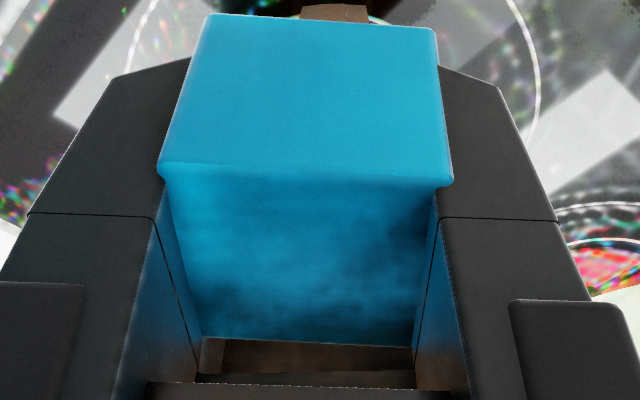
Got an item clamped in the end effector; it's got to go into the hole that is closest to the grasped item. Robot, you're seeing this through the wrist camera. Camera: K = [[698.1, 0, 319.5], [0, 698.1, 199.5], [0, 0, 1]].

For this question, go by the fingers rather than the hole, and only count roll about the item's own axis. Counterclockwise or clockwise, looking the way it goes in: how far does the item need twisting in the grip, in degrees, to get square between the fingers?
counterclockwise, 3 degrees
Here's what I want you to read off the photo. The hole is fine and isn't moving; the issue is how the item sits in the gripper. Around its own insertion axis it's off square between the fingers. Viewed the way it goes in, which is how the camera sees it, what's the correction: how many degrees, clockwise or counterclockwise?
3 degrees counterclockwise
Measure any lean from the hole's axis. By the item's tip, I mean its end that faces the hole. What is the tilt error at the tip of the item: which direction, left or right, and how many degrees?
Left, 6°
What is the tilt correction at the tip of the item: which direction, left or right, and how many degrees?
Right, 6°
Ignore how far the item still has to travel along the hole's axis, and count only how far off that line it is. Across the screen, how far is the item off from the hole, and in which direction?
2.2 mm to the left
